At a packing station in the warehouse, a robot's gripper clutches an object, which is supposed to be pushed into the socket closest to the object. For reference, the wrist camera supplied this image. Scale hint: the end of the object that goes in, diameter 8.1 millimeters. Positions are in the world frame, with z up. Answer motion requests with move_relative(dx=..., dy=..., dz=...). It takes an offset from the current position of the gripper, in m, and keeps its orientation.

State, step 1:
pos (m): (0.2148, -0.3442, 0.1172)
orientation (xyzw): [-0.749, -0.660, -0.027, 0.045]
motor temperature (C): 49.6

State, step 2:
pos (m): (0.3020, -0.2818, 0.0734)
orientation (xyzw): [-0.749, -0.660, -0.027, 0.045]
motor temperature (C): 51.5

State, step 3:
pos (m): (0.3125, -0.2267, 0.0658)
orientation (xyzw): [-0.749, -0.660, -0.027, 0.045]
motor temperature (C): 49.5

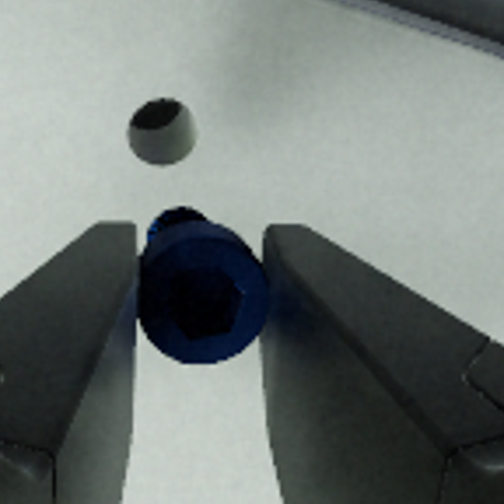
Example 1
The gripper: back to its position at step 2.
move_relative(dx=-0.0105, dy=-0.0551, dz=0.0076)
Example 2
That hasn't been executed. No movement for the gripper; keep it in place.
move_relative(dx=0.0000, dy=0.0000, dz=0.0000)
